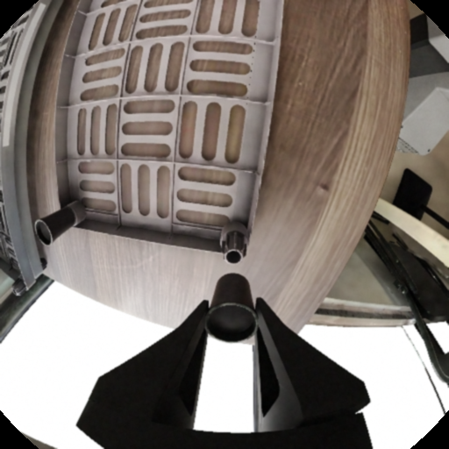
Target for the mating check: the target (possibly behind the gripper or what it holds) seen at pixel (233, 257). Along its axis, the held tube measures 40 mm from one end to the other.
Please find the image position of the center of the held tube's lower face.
(232,287)
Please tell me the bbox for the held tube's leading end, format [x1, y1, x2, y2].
[216, 272, 249, 300]
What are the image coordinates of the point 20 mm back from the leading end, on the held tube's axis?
(232,303)
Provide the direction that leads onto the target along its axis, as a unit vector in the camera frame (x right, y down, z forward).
[0.06, -0.41, 0.91]
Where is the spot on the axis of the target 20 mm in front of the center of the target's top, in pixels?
(232,273)
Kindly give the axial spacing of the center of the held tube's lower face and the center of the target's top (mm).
24.9 mm
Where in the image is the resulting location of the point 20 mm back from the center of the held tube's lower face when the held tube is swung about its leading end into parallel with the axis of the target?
(232,308)
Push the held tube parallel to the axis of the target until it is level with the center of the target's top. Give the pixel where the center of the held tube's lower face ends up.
(233,265)
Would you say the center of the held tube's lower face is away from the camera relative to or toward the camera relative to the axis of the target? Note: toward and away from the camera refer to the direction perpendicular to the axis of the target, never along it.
away
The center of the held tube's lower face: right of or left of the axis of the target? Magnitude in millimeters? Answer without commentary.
right, 0.4 mm
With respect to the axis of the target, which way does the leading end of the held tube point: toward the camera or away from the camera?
away
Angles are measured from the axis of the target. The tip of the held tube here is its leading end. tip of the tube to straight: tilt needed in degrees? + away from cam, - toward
-13°
